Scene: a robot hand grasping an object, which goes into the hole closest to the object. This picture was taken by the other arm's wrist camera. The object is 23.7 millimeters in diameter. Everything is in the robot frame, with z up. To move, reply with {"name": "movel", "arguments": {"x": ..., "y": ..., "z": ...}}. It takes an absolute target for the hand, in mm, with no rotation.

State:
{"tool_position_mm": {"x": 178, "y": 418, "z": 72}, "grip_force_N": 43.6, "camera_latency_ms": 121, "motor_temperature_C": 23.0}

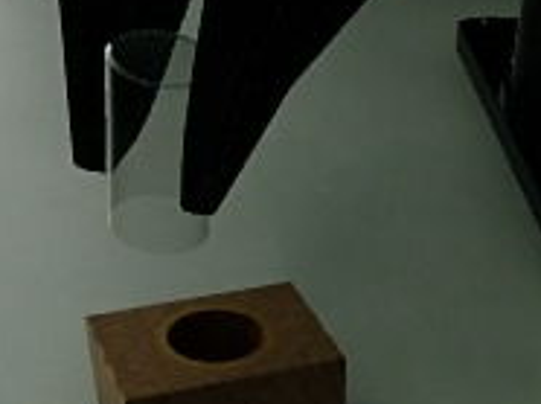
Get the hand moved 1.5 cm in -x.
{"name": "movel", "arguments": {"x": 163, "y": 418, "z": 72}}
